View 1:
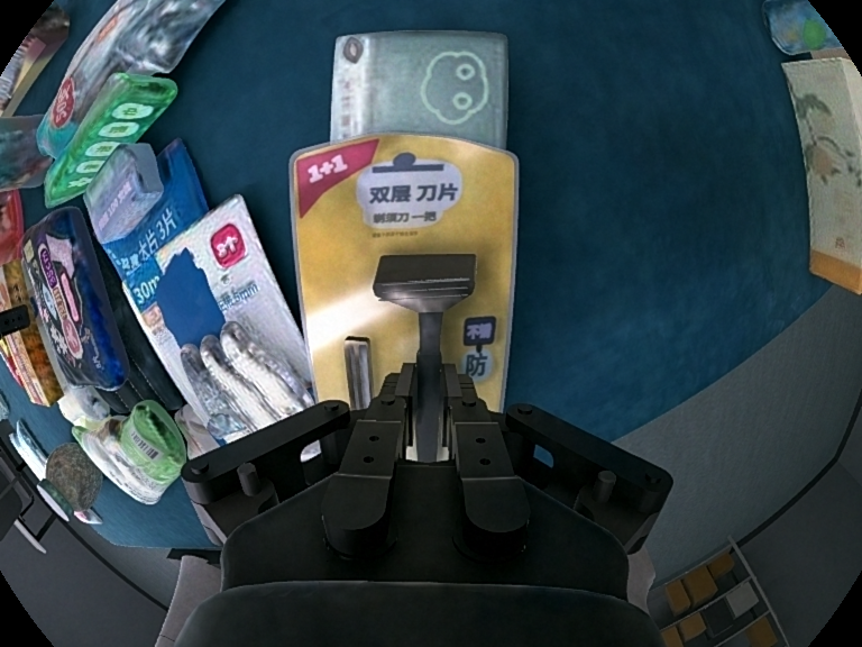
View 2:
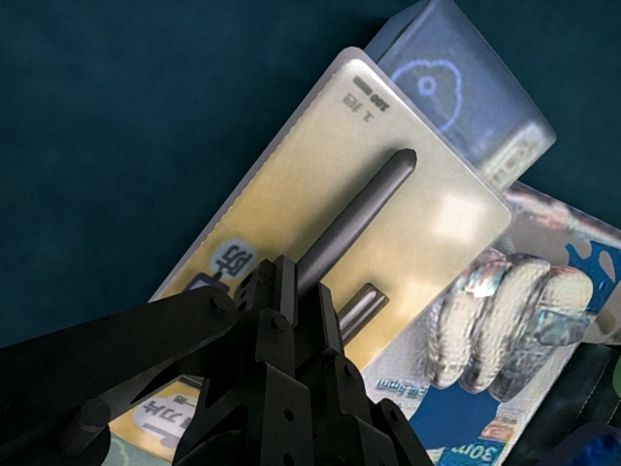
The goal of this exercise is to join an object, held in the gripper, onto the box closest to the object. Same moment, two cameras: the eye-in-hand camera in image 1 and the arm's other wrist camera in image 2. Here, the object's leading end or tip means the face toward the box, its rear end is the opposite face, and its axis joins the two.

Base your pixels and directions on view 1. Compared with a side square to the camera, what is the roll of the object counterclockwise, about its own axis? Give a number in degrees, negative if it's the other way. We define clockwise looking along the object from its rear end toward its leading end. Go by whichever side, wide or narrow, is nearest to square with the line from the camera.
9

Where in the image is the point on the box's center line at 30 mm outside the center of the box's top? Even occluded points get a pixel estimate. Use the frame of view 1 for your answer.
(407, 360)

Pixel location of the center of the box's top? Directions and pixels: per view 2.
(268, 321)

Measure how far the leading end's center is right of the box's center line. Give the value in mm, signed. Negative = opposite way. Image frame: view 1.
-0.8

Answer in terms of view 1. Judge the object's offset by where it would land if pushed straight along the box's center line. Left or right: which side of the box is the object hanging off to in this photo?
left

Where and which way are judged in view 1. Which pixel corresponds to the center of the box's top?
(411, 329)

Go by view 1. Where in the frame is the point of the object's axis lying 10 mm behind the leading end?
(405, 358)

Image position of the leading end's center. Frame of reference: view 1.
(407, 348)

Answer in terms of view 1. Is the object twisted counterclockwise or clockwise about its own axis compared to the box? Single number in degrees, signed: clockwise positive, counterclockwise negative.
-2

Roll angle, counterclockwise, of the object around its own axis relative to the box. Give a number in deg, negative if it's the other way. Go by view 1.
2

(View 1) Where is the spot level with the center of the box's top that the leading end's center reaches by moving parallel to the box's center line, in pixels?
(407, 345)

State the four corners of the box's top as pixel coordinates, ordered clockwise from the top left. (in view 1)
(330, 32), (509, 34), (467, 512), (356, 508)

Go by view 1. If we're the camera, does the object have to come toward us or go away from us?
toward us

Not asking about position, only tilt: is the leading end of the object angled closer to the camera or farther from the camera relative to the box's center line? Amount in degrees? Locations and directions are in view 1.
0 degrees

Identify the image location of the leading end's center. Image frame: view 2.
(284, 315)

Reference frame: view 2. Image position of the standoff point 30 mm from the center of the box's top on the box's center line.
(270, 368)

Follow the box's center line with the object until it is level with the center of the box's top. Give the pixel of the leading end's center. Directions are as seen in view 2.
(284, 310)
